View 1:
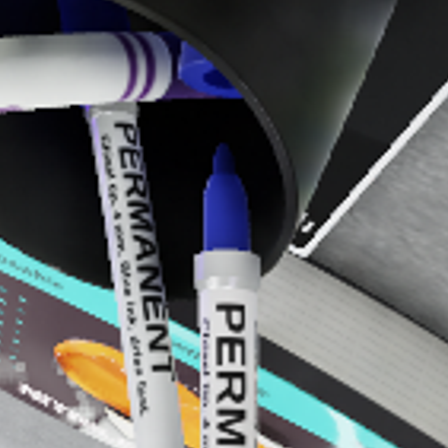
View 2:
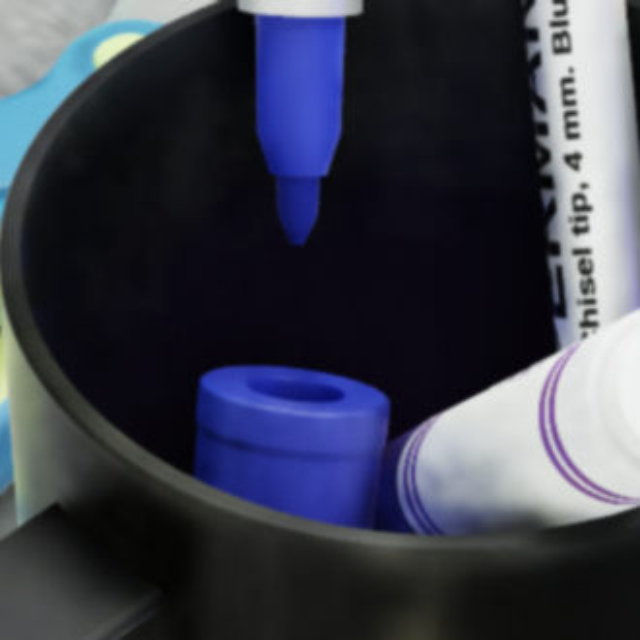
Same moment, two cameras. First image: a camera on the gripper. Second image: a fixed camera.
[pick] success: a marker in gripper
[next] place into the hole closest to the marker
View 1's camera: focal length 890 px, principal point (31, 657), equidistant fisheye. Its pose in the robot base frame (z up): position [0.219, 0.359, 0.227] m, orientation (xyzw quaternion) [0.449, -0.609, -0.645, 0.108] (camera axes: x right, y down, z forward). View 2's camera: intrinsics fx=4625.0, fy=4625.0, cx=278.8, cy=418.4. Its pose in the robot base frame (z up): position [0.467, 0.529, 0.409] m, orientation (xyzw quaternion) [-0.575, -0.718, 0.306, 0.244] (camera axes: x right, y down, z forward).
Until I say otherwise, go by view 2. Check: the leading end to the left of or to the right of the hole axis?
Left
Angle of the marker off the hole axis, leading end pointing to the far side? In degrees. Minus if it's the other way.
-3
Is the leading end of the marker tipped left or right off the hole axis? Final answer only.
Right
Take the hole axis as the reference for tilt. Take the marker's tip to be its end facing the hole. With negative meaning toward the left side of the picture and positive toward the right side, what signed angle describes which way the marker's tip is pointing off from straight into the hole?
+5°
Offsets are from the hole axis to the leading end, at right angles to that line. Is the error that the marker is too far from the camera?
No
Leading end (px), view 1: (222, 144)
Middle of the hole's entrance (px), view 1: (228, 79)
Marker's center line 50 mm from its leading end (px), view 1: (228, 402)
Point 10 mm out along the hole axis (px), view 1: (225, 125)
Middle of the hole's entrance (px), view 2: (295, 389)
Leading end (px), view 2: (297, 243)
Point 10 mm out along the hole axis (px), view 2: (306, 291)
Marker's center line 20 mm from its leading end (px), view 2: (301, 40)
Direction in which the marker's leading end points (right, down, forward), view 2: [-0.02, 0.98, 0.19]
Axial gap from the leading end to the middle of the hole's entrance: 15.1 mm
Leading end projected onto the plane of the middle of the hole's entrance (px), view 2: (279, 392)
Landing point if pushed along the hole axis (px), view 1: (227, 75)
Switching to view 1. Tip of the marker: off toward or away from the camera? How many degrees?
Away, 2°
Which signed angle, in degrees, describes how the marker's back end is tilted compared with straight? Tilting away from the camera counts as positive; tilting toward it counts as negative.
-2°
